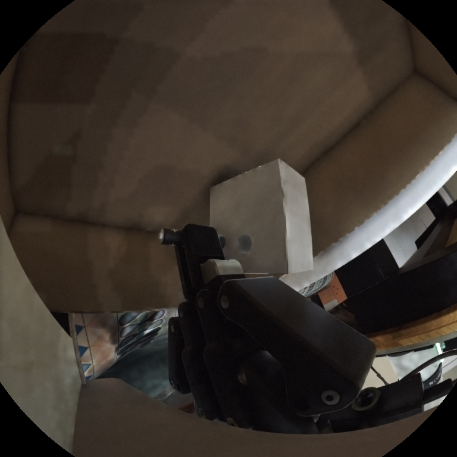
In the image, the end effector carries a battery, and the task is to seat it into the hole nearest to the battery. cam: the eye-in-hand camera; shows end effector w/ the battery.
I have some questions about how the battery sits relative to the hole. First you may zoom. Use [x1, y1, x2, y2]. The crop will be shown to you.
[190, 190, 290, 290]
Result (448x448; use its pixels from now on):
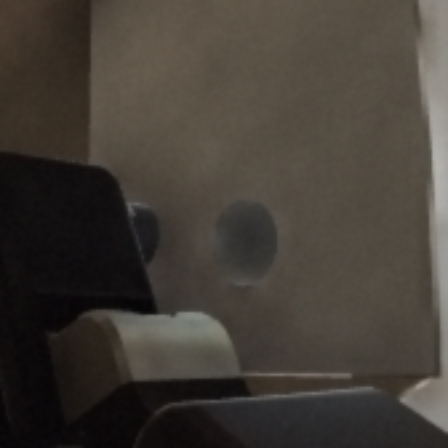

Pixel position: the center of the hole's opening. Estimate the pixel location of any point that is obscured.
(243, 242)

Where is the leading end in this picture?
(142, 237)

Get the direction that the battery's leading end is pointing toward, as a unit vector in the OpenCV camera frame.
[0.77, 0.13, 0.62]

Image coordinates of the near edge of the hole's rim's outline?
(277, 245)

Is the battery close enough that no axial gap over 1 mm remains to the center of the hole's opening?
no

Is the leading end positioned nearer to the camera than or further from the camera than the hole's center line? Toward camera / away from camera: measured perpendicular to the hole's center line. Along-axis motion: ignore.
further

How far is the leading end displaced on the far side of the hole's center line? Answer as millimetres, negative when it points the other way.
9.4

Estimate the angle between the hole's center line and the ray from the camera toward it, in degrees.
41

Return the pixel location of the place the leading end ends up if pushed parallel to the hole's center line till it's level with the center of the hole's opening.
(199, 242)

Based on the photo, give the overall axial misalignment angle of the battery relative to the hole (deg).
5
